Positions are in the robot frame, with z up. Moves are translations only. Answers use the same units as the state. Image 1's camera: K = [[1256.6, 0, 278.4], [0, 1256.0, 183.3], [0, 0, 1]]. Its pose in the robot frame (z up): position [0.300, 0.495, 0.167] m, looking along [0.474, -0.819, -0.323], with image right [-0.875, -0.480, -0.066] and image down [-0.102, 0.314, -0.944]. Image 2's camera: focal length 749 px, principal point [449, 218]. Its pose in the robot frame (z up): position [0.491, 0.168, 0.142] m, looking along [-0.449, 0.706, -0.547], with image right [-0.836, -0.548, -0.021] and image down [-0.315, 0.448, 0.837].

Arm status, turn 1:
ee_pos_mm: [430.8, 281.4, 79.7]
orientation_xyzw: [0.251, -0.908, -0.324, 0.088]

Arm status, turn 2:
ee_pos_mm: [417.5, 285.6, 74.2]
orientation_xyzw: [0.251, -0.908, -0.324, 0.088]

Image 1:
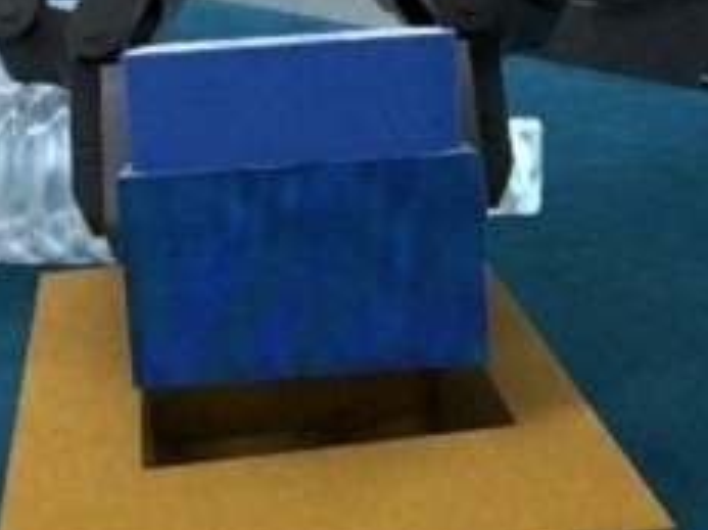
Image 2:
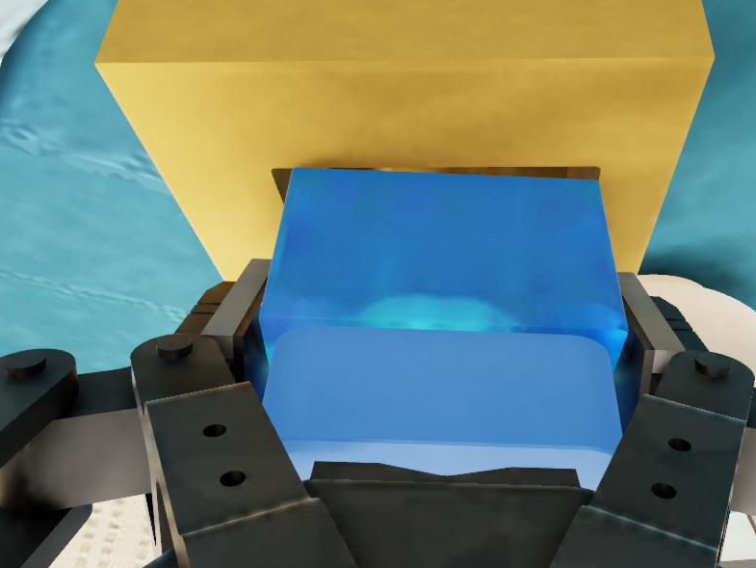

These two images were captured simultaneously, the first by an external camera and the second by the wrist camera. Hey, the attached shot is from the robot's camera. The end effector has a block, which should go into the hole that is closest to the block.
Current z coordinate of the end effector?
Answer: 74.2 mm

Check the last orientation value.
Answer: [0.251, -0.908, -0.324, 0.088]

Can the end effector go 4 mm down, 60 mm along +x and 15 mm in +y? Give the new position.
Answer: [477.5, 300.6, 70.2]

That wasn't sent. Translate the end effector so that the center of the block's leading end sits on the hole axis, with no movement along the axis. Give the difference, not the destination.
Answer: [-0.5, 0.9, 0.0]
